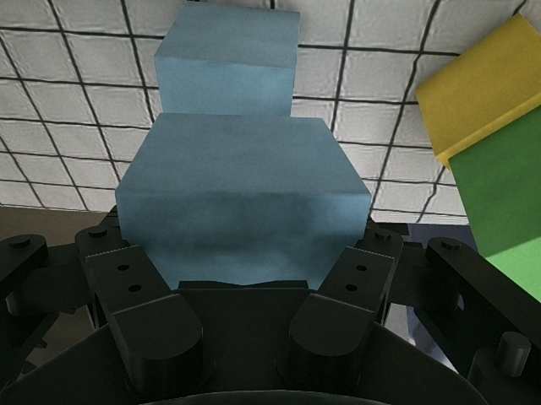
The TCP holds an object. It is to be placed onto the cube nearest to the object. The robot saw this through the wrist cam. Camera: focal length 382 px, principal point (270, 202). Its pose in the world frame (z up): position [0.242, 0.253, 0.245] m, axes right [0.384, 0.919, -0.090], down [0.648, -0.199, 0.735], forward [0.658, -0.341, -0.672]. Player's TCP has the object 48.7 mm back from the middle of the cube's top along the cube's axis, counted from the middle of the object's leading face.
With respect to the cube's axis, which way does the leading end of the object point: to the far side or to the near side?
far side
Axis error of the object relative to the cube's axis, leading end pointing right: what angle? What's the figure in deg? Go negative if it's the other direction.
-5
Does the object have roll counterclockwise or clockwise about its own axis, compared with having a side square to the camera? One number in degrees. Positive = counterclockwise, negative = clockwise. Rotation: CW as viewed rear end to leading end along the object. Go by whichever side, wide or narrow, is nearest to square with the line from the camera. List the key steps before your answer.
Across its leading end, its midline runs from (165, 186) to (313, 188)
Square to the camera, that would run from (165, 189) to (313, 185)
So it's rolled about 3° clockwise
Final answer: -3
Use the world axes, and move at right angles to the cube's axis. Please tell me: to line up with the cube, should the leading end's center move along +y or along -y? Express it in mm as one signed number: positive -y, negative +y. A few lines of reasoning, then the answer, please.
Move right ≈ -15.3 mm, along [0.60, 0.80, 0.00]
Move to the far side ≈ 3.1 mm, along [0.80, -0.60, 0.00]
y: -15.3 × 0.8 + 3.1 × -0.6 = -14.1 mm
Final answer: 14.1
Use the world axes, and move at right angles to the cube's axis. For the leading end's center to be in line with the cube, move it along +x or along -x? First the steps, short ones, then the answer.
Move right ≈ -15.3 mm, along [0.60, 0.80, 0.00]
Move to the far side ≈ 3.1 mm, along [0.80, -0.60, 0.00]
x: -15.3 × 0.6 + 3.1 × 0.8 = -6.7 mm
Final answer: -x
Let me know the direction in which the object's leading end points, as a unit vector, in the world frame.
[0.21, -0.27, -0.94]
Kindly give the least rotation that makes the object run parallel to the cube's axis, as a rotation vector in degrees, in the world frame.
[16, 12, 0]
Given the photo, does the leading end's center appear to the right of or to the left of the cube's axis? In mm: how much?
15.3 mm right
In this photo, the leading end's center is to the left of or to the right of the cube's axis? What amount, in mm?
15.3 mm right
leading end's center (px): (240, 187)
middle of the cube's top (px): (225, 122)
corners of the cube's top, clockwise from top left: (151, 55), (296, 70), (283, 175), (170, 163)
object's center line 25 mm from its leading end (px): (241, 215)
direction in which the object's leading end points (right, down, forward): [-0.08, -0.50, 0.86]
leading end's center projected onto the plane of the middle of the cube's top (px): (253, 125)
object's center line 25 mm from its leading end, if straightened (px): (232, 229)
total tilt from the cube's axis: 20 degrees
